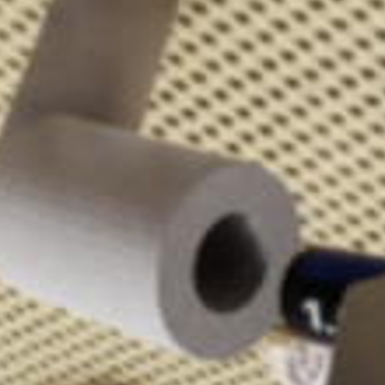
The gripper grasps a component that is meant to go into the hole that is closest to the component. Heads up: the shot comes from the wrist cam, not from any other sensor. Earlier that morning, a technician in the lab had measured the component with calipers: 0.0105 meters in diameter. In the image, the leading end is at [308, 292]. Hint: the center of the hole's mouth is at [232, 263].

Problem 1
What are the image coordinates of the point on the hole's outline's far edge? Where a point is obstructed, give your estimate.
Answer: [266, 274]
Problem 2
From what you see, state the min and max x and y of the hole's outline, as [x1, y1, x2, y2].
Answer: [193, 211, 269, 314]
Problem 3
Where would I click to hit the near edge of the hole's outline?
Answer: [196, 251]
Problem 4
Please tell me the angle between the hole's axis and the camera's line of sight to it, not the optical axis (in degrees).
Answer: 47 degrees
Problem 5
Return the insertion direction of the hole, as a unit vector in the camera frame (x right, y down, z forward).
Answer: [-0.68, -0.14, 0.72]
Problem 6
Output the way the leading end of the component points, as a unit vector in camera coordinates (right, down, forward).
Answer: [-0.70, -0.06, 0.71]
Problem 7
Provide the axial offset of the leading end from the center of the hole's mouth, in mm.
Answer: 20 mm
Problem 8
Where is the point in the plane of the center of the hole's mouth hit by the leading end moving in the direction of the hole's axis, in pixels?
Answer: [181, 251]
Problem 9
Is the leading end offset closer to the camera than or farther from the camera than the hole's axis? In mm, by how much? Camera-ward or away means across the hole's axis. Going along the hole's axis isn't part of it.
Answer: Closer, 9 mm
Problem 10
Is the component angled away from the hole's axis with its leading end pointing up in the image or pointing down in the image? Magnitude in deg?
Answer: Down, 5 degrees
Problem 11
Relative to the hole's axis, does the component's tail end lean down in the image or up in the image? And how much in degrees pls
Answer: Up, 5 degrees
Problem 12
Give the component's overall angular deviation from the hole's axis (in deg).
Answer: 5 degrees
